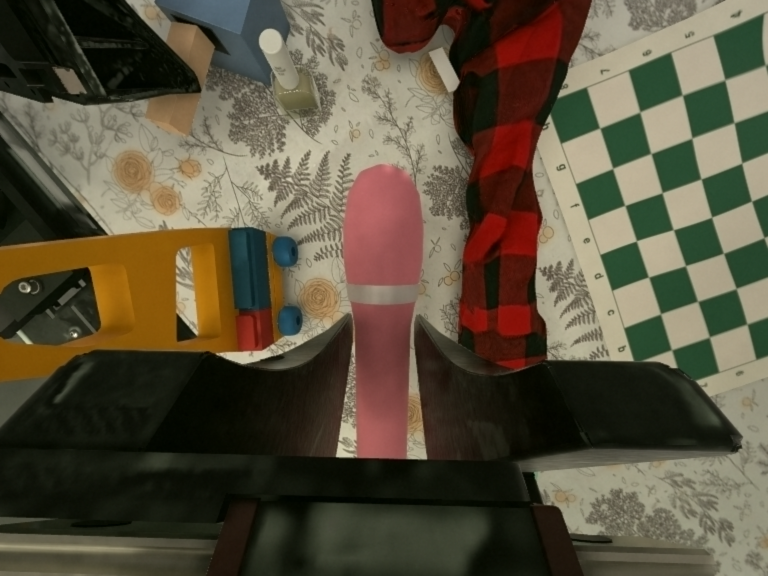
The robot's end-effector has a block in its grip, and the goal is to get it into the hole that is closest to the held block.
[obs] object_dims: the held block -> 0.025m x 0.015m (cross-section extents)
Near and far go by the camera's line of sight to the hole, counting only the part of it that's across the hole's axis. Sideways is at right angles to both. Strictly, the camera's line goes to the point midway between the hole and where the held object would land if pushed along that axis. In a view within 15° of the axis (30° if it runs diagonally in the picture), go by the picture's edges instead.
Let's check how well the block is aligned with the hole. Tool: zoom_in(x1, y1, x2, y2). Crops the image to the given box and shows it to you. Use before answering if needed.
zoom_in(40, 0, 260, 220)
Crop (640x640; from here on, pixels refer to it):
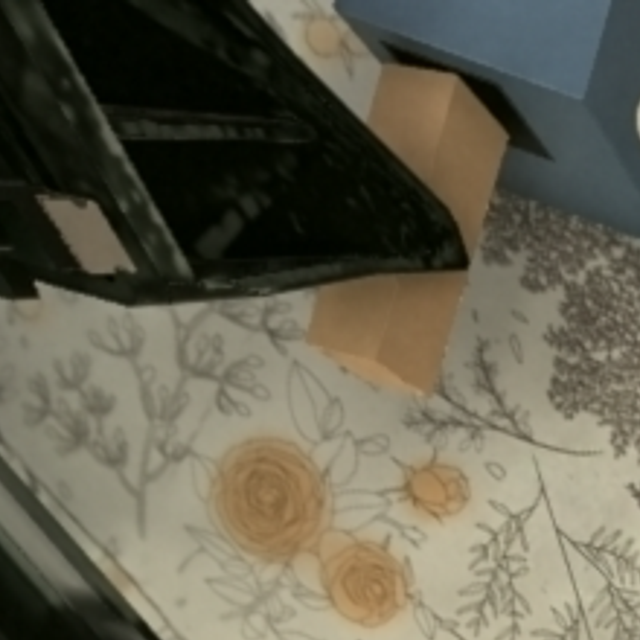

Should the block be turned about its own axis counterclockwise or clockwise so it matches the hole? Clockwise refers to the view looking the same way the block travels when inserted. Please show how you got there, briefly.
Across its leading end, its midline runs from [419, 67] to [474, 129]
Matched to the hole, that would run from [423, 68] to [470, 127]
So it's rolled about 11° counterclockwise
Answer: Clockwise

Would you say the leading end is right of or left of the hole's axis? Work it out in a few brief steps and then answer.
Leading end at [448, 99], hole at [472, 104]
Gap along the axis ≈ 2.0 mm
Pushed straight in, it lands at [450, 91]
Its miss has a component of 26.7 px left
Scale that way ≈ 5.9 px/mm
Offset = 26.7 / 5.9 = 4.5 mm
Answer: Left
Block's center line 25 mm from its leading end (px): [421, 191]
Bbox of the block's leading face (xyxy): [382, 61, 510, 135]
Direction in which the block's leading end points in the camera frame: [0.33, -0.94, -0.05]
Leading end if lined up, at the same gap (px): [470, 112]
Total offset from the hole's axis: 5.0 mm
